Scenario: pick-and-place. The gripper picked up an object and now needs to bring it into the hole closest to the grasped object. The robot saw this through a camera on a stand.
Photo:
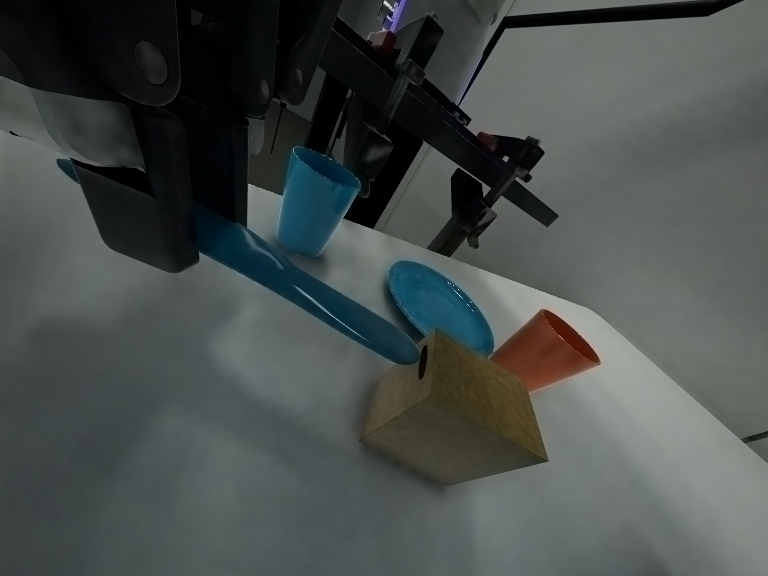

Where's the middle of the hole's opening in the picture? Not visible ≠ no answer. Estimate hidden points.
(423, 361)
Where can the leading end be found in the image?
(418, 357)
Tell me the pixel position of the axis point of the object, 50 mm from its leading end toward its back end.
(276, 273)
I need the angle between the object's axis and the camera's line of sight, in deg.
68°
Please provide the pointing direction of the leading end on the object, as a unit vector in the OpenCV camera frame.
[0.84, 0.52, 0.11]
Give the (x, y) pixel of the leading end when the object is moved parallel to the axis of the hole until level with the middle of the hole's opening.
(427, 362)
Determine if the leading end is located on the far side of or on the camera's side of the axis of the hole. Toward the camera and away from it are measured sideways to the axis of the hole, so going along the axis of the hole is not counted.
camera's side
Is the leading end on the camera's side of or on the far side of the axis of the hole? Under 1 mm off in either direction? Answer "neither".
camera's side
